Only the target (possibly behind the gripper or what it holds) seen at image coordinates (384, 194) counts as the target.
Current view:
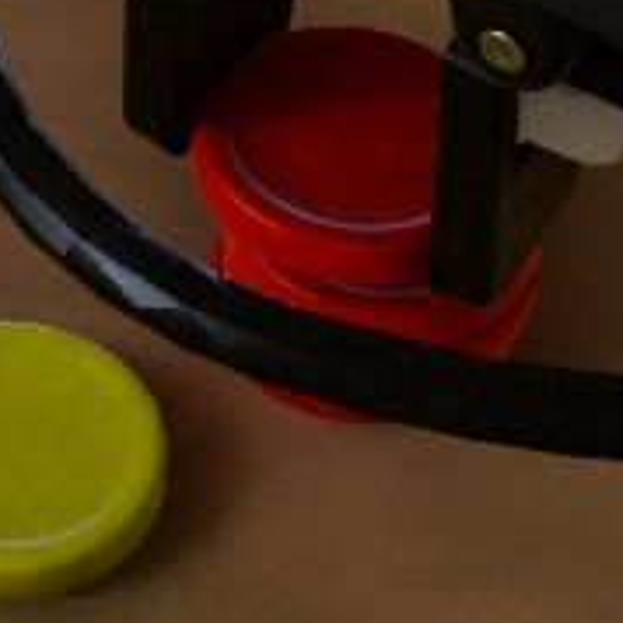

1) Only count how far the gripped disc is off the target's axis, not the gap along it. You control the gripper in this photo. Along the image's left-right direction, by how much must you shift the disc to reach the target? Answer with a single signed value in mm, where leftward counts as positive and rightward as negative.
-3.8 mm
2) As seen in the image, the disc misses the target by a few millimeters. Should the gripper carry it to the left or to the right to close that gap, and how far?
To the right, 3.8 mm
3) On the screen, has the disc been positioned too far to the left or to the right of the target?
It has been positioned too far to the left.
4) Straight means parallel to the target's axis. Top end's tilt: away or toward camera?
away
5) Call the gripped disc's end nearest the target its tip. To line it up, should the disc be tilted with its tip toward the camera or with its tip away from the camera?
Tilt it 3.4° with its tip away from the camera.
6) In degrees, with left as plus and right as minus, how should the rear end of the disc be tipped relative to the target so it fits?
+2.4°
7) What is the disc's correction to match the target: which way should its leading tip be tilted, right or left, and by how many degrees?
Right, 2.4 degrees
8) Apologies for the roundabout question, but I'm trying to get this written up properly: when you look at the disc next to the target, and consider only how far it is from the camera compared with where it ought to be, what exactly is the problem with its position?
It's too close to the camera
